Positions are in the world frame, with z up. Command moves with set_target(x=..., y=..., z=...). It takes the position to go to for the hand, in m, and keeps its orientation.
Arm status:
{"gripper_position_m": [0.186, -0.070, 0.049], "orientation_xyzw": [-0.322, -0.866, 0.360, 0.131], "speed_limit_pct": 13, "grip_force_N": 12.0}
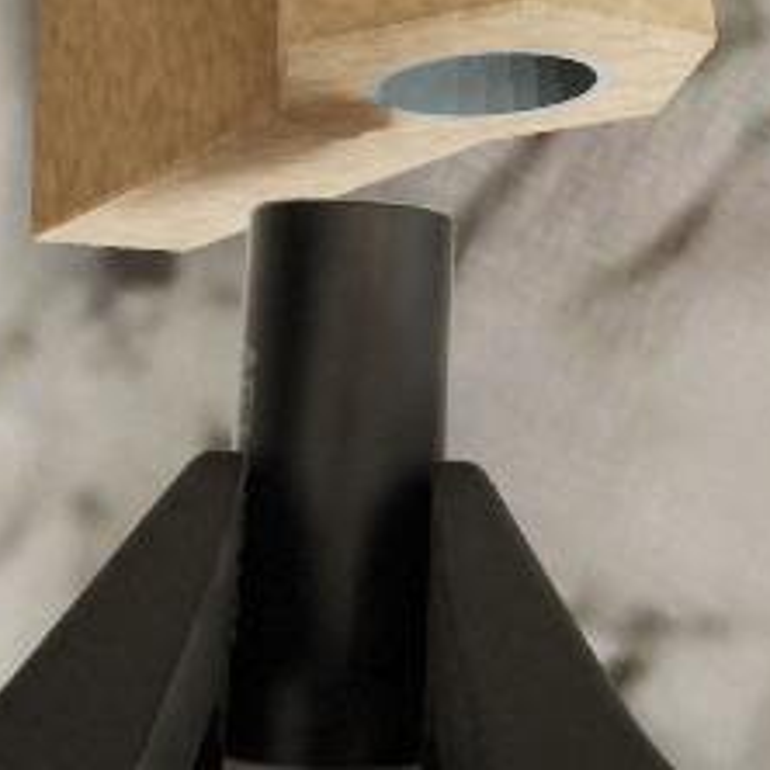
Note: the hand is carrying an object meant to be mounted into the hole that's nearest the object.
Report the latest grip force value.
12.0 N
